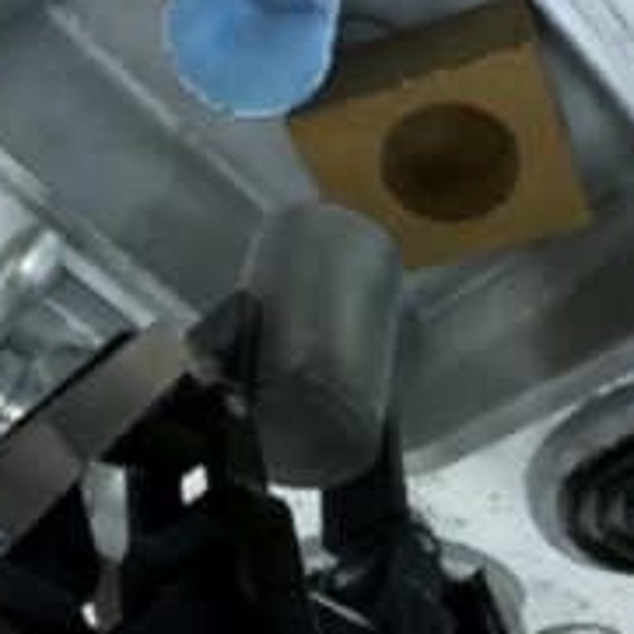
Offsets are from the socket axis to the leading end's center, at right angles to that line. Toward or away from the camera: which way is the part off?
Away from the camera

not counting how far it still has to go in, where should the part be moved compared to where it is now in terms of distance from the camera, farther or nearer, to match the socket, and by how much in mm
nearer, 5.4 mm

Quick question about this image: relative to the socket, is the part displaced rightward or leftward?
It's displaced leftward.

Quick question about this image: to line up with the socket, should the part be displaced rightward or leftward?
It should be displaced rightward.
